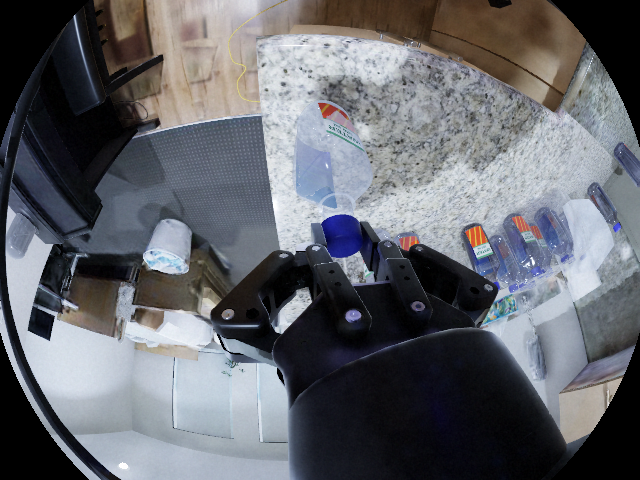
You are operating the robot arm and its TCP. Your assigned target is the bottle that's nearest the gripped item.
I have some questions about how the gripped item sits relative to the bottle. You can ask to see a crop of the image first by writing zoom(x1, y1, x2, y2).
zoom(280, 180, 380, 280)
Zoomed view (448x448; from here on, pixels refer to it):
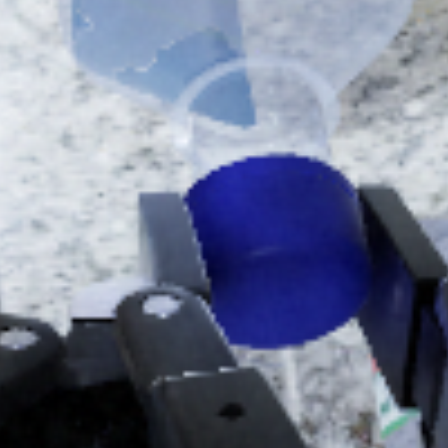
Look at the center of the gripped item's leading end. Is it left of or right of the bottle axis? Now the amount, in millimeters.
Left, 0.2 mm
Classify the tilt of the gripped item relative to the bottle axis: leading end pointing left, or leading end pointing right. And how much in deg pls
Left, 0.9°
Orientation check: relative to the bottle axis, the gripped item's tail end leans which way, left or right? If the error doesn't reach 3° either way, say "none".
none
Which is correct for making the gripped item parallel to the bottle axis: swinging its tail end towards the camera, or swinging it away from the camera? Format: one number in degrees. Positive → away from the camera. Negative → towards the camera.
3.6
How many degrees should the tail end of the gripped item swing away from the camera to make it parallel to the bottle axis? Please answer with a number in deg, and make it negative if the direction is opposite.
3.6
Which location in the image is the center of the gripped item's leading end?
x=266, y=215
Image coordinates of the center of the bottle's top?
x=262, y=183
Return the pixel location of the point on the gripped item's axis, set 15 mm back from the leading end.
x=278, y=287
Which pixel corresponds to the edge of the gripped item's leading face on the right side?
x=357, y=200
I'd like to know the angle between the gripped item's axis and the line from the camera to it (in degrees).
50.6°
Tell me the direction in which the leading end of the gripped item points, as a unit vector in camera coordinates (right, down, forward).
[-0.08, -0.79, 0.60]
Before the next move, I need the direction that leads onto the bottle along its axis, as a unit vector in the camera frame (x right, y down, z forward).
[-0.07, -0.83, 0.55]
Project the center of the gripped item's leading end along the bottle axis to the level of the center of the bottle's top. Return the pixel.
x=260, y=176
